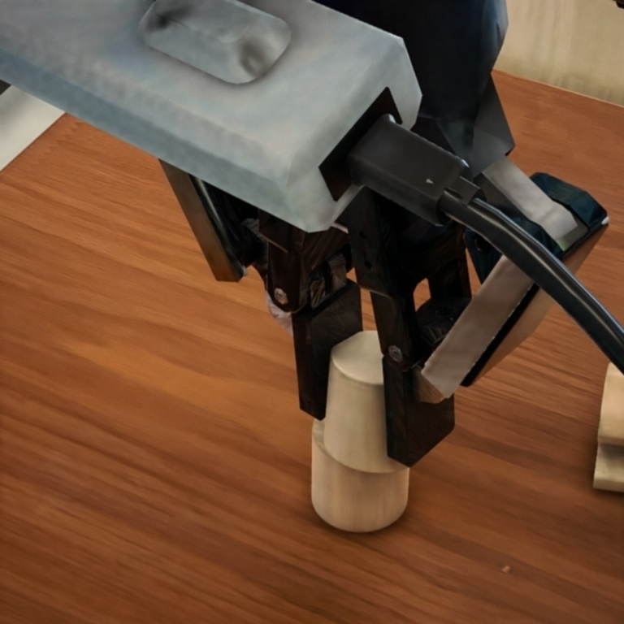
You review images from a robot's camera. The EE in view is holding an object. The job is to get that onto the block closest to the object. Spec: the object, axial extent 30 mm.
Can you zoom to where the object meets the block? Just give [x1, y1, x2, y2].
[210, 280, 490, 560]
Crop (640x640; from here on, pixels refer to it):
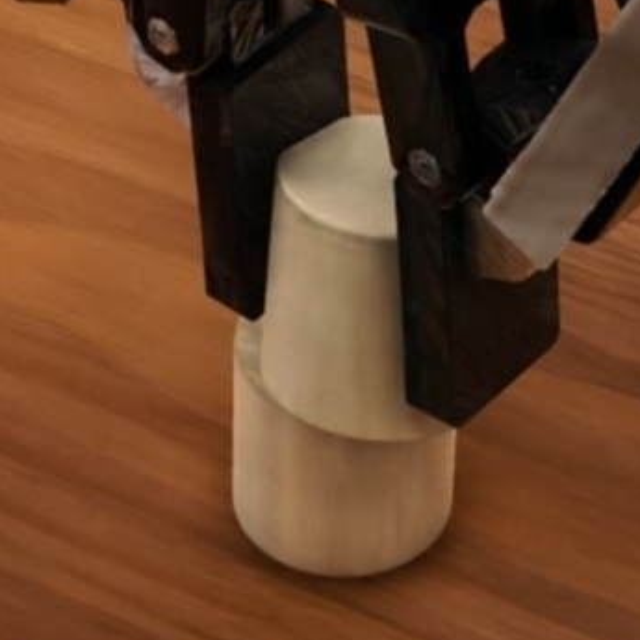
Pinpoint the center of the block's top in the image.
[347, 336]
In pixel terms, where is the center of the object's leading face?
[375, 376]
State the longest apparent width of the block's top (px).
227
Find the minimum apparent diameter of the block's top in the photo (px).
158
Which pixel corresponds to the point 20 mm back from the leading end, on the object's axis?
[387, 242]
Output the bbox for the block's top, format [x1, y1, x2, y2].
[233, 259, 460, 418]
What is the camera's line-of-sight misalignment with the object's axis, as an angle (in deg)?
55
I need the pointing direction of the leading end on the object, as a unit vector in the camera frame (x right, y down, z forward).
[-0.06, 0.86, 0.51]
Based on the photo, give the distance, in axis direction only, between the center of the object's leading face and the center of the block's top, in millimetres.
2.9
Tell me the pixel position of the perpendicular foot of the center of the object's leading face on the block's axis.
[347, 320]
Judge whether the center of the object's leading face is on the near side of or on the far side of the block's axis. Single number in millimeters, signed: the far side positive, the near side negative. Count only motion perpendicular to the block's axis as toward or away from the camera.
-9.9
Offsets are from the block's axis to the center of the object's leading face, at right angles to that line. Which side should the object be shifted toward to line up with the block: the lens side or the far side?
the far side
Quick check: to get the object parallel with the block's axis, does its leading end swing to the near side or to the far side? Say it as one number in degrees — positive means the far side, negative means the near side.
10
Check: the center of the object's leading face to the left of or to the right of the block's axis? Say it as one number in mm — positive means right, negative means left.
3.6
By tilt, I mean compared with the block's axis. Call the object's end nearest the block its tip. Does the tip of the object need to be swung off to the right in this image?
Yes.
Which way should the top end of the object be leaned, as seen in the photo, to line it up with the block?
Left
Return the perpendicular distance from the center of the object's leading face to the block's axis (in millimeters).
10.6
